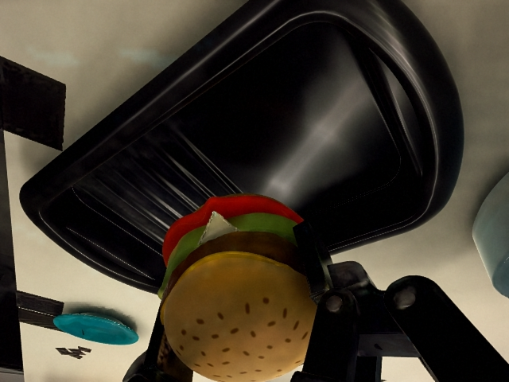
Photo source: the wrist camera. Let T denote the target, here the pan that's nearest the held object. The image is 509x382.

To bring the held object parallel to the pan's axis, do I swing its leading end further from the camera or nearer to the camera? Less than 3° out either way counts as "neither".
nearer

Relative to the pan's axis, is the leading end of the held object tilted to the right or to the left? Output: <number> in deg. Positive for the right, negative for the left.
-5

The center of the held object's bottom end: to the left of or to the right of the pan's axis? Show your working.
Leading end at (244, 245), pan at (218, 214)
Gap along the axis ≈ 20.6 mm
Pushed straight in, it lands at (247, 216)
Its miss has a component of 29.2 px to the right
Scale that way ≈ 1.68 px/mm
Offset = 29.2 / 1.68 = 17.4 mm
Final answer: right
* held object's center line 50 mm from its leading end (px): (247, 331)
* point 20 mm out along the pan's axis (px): (212, 241)
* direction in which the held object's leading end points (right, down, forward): [-0.05, -0.54, 0.84]
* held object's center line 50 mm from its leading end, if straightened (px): (234, 342)
